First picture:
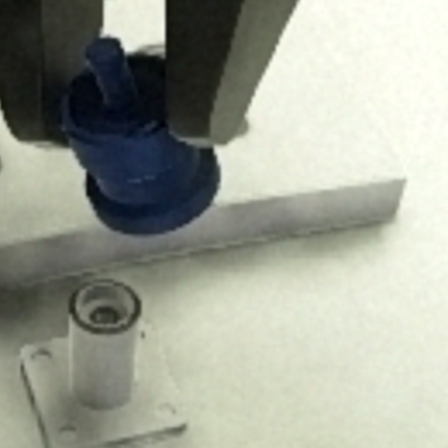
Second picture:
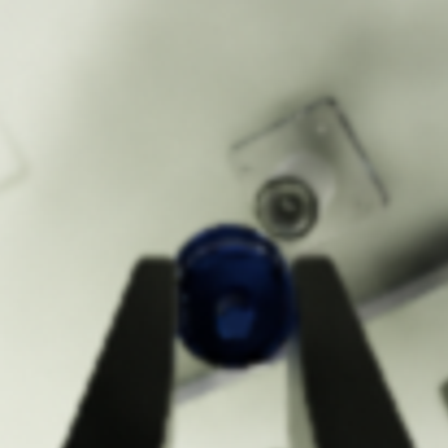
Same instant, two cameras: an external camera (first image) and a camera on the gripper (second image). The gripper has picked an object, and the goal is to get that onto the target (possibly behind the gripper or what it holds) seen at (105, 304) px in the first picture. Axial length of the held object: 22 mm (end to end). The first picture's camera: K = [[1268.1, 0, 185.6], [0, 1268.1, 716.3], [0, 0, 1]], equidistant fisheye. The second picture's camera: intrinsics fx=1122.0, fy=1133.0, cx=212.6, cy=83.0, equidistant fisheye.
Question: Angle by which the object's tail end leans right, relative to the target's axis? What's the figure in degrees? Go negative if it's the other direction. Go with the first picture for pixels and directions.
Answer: -16

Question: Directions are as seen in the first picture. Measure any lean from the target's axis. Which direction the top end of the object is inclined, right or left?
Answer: It is inclined to the left.

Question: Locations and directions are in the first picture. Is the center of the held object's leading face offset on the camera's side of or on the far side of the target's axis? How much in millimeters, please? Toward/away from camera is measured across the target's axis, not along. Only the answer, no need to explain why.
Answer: Far side, 4.4 mm

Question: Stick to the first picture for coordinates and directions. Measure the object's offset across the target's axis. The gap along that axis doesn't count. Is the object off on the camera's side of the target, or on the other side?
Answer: the other side

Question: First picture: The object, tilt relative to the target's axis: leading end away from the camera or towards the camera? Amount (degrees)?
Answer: Away, 6°

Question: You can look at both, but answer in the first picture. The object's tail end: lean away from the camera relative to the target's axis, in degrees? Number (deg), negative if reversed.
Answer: -6

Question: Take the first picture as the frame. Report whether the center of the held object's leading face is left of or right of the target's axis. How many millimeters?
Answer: Right, 4.8 mm
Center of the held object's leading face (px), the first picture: (156, 187)
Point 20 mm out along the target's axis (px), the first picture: (110, 180)
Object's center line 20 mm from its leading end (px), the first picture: (107, 59)
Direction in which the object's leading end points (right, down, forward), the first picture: [0.21, 0.28, 0.94]
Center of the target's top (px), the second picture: (286, 209)
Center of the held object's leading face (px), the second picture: (229, 283)
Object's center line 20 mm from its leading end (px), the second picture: (236, 320)
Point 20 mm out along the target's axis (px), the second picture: (253, 255)
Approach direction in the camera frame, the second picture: [0.24, -0.15, 0.96]
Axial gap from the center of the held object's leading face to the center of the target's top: 15.1 mm
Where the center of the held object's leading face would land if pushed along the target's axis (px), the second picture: (255, 246)
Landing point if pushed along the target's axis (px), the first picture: (148, 278)

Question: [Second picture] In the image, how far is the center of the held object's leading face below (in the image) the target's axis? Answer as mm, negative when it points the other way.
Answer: 5.2
